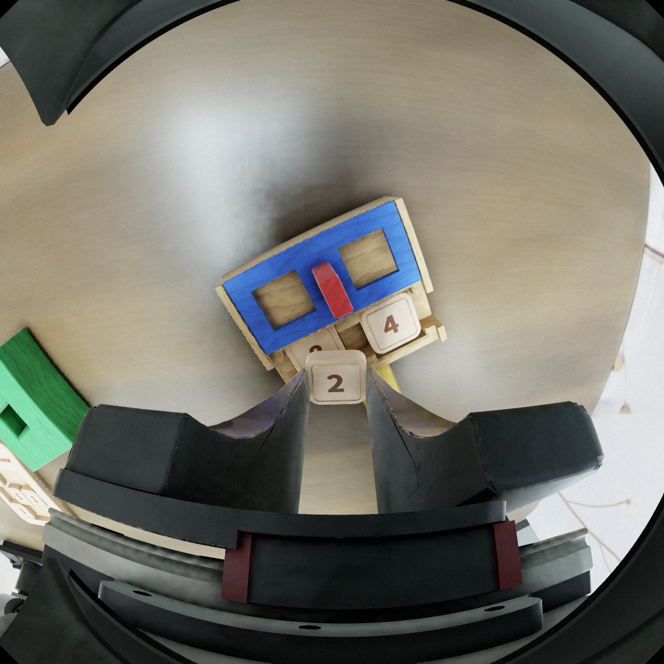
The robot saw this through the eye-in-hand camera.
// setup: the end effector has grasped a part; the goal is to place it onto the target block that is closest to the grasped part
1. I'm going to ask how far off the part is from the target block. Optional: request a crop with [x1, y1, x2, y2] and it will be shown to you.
[240, 270, 410, 440]
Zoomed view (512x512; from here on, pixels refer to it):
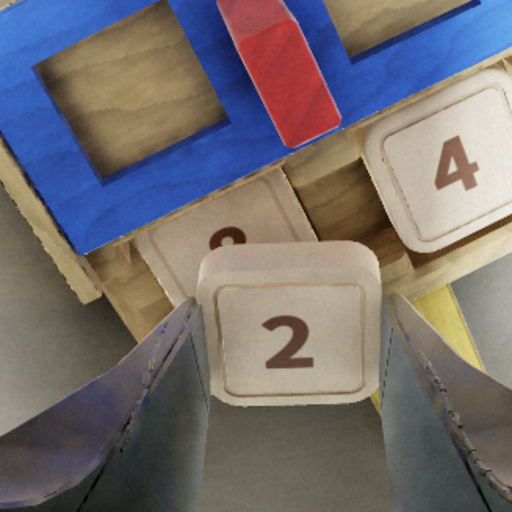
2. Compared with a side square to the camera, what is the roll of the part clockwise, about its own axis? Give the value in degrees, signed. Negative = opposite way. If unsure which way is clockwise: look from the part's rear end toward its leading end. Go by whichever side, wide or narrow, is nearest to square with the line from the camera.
-3
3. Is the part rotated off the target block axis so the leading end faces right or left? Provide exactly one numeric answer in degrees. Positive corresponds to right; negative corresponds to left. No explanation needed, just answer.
12
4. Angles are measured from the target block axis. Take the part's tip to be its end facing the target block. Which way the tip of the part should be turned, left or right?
It should be turned to the left.
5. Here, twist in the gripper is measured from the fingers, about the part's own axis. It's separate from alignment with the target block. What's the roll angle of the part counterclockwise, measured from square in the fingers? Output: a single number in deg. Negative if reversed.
1
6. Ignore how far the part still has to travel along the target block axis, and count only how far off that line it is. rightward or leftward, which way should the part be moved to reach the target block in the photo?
leftward
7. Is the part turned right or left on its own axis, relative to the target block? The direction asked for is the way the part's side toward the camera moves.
Right
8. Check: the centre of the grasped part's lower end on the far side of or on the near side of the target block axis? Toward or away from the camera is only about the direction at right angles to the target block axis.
Far side
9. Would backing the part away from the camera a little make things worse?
Yes
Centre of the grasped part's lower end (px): (291, 312)
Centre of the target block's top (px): (232, 252)
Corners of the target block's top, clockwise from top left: (121, 225), (271, 151), (336, 277), (196, 344)
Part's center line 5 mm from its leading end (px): (291, 332)
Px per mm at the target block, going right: 5.8
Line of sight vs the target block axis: 30°
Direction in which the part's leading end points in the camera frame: [0.02, -0.51, 0.86]
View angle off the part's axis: 38°
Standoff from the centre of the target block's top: 16.1 mm
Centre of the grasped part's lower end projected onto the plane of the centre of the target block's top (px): (275, 263)
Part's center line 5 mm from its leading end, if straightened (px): (297, 329)
